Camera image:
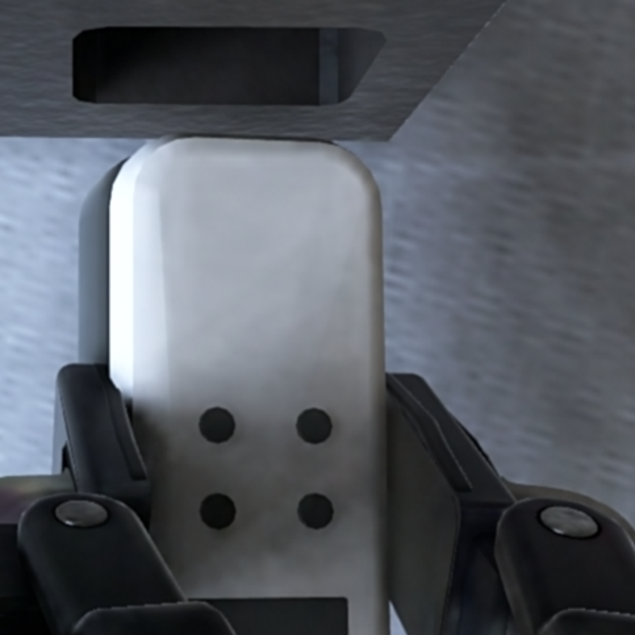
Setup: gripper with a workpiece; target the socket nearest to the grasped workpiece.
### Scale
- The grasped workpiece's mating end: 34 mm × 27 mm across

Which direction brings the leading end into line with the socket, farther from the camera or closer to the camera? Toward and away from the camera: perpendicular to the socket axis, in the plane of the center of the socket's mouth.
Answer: closer
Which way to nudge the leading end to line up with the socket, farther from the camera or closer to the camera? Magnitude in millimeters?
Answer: closer, 16 mm
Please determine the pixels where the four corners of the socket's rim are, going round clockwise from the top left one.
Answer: [71, 25], [395, 27], [344, 106], [72, 103]
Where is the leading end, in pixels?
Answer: [222, 149]
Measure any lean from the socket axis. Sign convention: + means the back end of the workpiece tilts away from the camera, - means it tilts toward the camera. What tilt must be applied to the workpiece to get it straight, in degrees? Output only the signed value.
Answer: -5
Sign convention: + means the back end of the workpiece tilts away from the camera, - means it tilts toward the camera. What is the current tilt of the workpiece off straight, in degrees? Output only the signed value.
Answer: +5
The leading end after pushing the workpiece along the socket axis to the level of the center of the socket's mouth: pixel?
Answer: [223, 110]
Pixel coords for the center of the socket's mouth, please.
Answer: [218, 69]
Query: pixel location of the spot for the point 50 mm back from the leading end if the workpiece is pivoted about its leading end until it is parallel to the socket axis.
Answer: [221, 537]
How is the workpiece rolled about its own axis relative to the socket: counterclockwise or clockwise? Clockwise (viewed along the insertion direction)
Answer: clockwise
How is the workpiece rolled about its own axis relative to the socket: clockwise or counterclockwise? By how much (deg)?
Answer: clockwise, 13°
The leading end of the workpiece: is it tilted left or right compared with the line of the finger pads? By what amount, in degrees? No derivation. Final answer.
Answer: left, 1°
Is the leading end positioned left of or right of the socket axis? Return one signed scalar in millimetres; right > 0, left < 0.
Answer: 1
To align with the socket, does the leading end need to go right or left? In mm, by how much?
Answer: left, 1 mm
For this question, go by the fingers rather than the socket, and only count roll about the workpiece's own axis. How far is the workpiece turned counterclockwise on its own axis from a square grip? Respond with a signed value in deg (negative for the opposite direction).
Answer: -9
